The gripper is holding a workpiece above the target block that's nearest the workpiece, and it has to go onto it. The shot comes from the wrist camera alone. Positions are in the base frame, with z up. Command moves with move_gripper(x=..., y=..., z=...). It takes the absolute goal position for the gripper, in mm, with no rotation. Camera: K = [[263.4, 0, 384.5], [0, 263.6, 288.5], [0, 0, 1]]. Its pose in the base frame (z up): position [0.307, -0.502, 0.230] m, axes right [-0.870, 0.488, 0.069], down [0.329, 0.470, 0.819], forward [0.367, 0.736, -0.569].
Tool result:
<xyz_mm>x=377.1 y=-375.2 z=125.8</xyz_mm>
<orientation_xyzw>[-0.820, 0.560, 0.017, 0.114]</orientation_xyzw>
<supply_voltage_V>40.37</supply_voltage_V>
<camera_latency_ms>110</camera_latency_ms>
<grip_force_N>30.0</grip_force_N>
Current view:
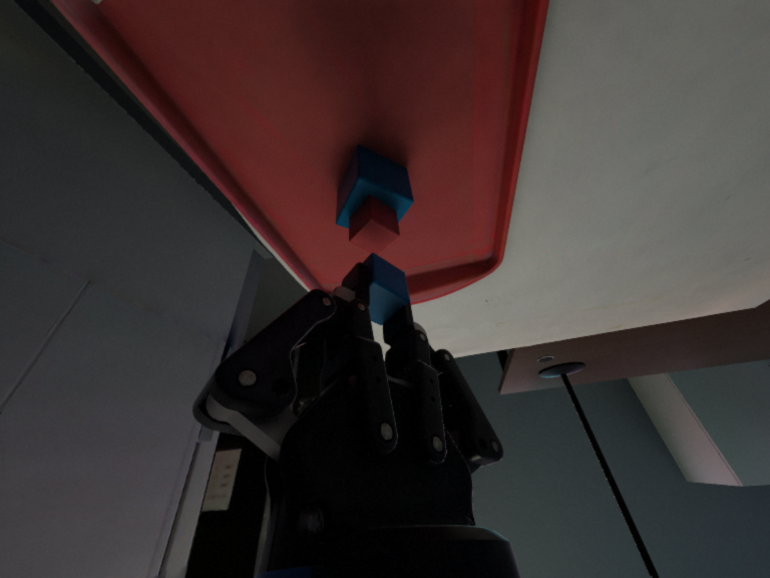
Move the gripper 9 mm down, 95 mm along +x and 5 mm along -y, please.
move_gripper(x=472.1, y=-380.2, z=116.8)
